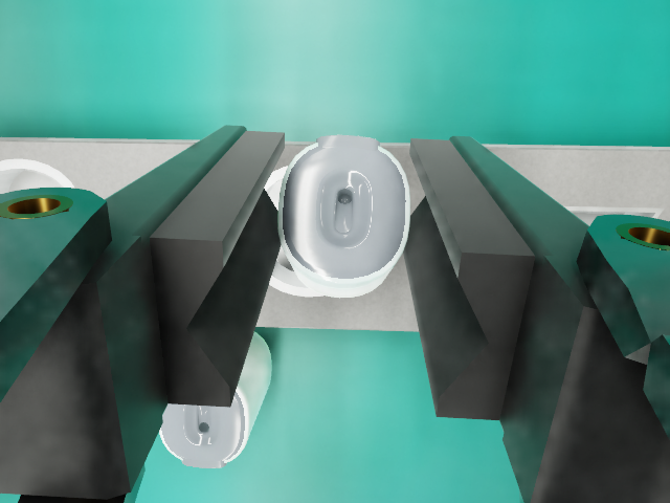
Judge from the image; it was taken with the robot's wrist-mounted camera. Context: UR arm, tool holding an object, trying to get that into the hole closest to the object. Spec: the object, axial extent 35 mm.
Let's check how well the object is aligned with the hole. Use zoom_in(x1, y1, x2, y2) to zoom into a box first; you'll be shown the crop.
zoom_in(200, 80, 520, 400)
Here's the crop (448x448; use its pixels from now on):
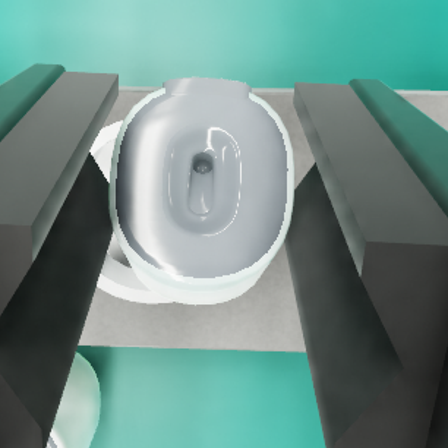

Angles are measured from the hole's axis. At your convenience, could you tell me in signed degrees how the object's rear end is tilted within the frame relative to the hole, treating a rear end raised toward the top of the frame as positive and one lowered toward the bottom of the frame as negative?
+22°

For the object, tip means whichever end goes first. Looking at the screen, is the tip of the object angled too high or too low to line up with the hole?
Too low

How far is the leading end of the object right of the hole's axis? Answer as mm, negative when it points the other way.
9.4

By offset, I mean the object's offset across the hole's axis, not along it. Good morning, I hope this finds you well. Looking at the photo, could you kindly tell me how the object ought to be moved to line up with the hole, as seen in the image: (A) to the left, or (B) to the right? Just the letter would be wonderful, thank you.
A

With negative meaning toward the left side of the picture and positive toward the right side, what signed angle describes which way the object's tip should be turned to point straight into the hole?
+2°

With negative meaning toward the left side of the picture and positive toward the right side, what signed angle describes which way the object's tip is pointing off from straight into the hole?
-2°
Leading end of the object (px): (199, 223)
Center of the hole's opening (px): (151, 213)
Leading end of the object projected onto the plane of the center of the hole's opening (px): (200, 217)
